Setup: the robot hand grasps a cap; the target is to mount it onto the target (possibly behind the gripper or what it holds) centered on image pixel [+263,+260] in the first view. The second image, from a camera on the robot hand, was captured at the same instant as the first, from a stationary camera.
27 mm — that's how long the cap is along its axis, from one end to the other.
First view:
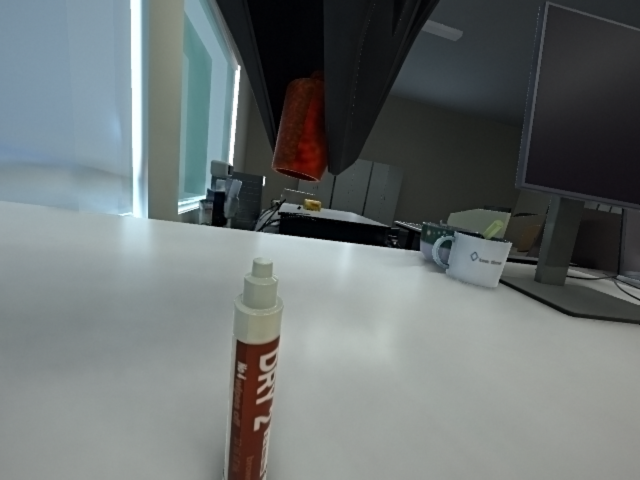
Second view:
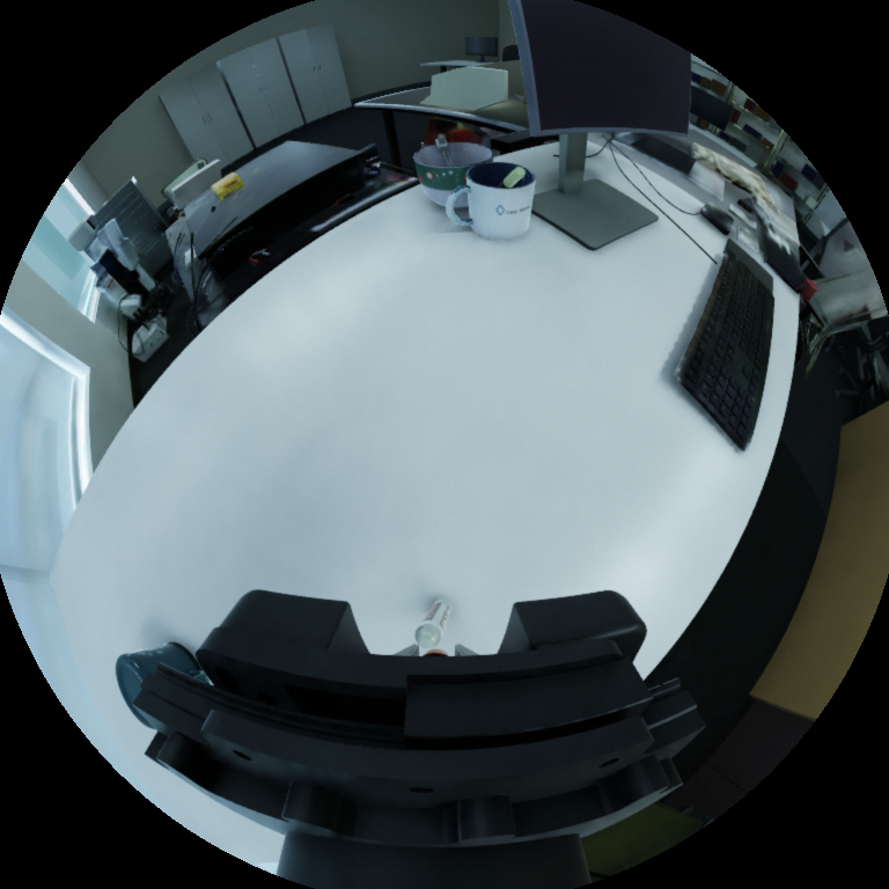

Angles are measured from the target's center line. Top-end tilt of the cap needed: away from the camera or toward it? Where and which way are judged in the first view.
The top end needs tilting 5° toward the camera.

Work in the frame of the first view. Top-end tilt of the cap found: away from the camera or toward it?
The top end is tilted 5° away from the camera.

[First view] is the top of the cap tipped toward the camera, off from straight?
no

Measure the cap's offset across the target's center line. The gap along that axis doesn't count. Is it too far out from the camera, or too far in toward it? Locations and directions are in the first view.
Too far in toward the camera, 7.2 mm.

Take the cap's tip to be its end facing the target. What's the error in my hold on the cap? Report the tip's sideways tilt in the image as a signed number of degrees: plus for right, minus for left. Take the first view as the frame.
-6°

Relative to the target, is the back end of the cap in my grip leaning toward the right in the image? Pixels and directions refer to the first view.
Yes

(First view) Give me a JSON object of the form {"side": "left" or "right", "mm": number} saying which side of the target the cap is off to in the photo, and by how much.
{"side": "right", "mm": 7.0}

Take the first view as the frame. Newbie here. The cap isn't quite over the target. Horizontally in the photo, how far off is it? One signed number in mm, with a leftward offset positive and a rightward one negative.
-7.0 mm
